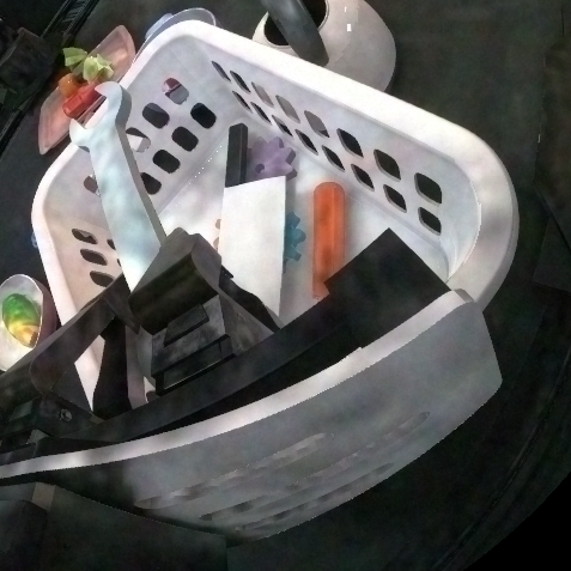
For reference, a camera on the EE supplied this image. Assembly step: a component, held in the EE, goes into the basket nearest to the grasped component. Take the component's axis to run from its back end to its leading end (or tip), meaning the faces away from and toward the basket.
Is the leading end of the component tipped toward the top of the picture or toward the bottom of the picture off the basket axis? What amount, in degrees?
Up, 1 degree

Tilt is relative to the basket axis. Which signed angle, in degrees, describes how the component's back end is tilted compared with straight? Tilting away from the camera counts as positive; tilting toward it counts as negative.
-4°

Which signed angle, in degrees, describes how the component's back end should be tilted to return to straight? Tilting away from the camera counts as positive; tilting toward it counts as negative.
+4°

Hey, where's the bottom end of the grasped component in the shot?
[138, 203]

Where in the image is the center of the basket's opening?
[177, 206]

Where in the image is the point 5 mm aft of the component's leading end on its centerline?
[131, 199]

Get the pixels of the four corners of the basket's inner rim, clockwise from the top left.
[175, 30], [504, 194], [167, 513], [39, 198]

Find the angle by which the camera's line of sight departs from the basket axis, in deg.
46 degrees

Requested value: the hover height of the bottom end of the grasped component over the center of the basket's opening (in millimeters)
24.0 mm

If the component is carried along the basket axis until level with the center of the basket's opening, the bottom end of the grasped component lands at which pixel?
[170, 220]

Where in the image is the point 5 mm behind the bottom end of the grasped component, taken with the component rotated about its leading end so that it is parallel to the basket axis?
[131, 199]
